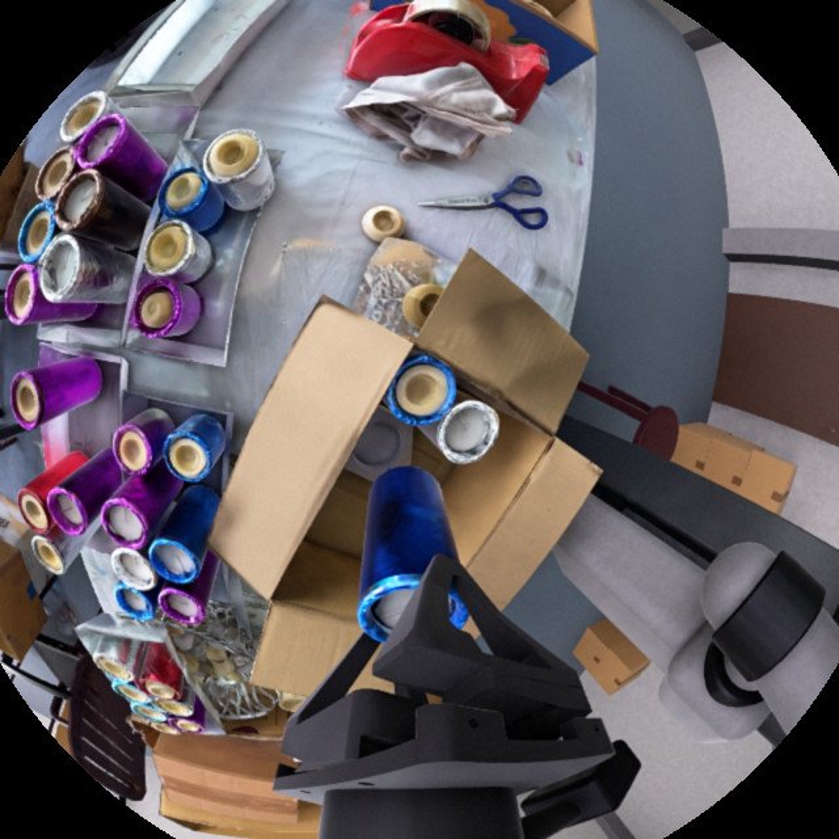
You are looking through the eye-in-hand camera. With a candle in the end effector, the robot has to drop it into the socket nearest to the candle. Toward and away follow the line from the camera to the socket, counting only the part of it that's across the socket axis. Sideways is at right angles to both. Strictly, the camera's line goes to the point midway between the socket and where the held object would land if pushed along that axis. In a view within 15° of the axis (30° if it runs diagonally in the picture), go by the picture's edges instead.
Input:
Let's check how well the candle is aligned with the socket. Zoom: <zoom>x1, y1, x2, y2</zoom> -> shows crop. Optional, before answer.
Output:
<zoom>290, 330, 600, 640</zoom>
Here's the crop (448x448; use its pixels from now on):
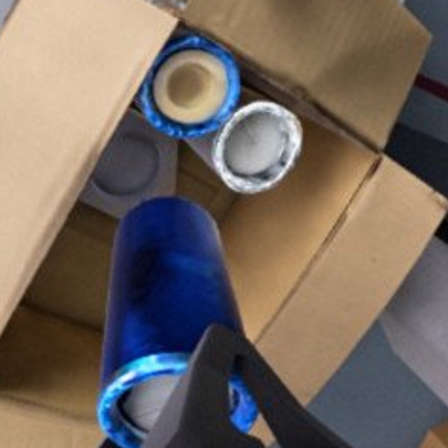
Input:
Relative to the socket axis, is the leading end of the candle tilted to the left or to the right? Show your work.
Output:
Leading end at [167, 241]
50 mm back along its center line: [171, 305]
If it were straight, that would be at [199, 299]
The difference has a component of 27.1 px to the left
At about 2.46 px/mm, that's 27.1 / 2.46 = 11.0 mm
Its rear end leans asin(11.0 / 50) = 13° that way, so its leading end points to the right
Answer: Right
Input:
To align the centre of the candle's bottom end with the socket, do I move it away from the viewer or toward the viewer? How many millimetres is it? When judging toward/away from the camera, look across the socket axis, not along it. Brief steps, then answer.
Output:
Leading end at [167, 241], socket at [127, 168]
Gap along the axis ≈ 107.0 mm
Pushed straight in, it lands at [126, 165]
Its miss has a component of 2.8 px toward the viewer
Scale that way ≈ 1.33 px/mm
Offset = 2.8 / 1.33 = 2.1 mm
Answer: Away, 2.1 mm
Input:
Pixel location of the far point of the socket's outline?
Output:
[143, 199]
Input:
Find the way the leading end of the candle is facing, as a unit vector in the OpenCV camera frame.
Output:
[-0.07, -0.32, 0.95]
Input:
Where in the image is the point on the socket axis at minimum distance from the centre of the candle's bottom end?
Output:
[167, 244]
